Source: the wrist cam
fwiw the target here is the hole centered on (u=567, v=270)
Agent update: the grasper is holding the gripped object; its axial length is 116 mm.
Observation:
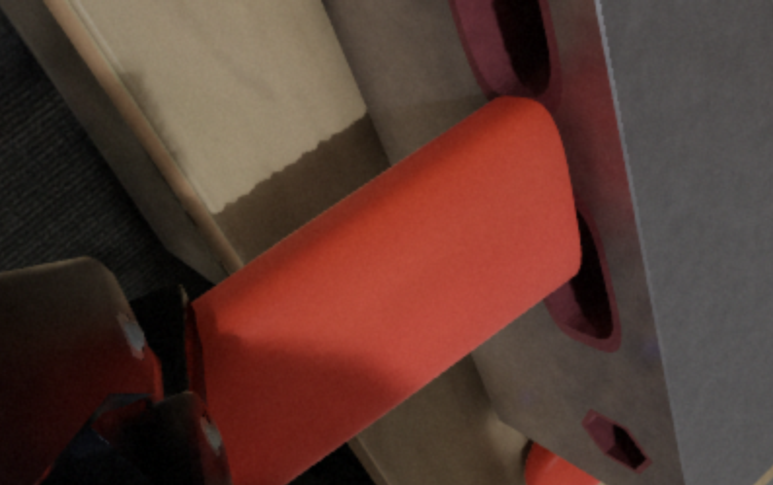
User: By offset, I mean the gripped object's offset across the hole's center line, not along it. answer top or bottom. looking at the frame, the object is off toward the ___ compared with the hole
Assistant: top
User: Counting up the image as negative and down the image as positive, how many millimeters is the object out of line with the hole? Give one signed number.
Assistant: -17.1 mm
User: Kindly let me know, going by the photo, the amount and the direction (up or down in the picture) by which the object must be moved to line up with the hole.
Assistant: Down, 17.1 mm
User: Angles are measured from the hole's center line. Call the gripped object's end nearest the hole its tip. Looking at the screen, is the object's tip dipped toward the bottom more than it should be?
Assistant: Yes
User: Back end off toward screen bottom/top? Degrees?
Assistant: Toward screen top, 4°
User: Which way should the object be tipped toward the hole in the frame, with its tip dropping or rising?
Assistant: rising
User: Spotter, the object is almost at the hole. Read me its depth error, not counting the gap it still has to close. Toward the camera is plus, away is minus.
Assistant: +18.4 mm
